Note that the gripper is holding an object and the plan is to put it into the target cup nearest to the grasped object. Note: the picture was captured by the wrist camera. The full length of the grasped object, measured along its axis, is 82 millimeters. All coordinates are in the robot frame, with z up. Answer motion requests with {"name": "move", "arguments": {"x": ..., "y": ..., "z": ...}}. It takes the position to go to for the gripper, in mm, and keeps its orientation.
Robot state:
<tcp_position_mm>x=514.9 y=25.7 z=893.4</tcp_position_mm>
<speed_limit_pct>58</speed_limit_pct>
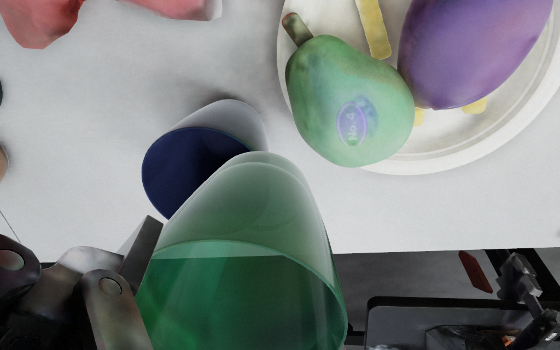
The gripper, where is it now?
x=514.9 y=25.7 z=893.4
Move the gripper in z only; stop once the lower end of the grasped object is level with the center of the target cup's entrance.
{"name": "move", "arguments": {"x": 514.9, "y": 25.7, "z": 871.4}}
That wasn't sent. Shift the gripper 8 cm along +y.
{"name": "move", "arguments": {"x": 514.9, "y": 105.7, "z": 893.4}}
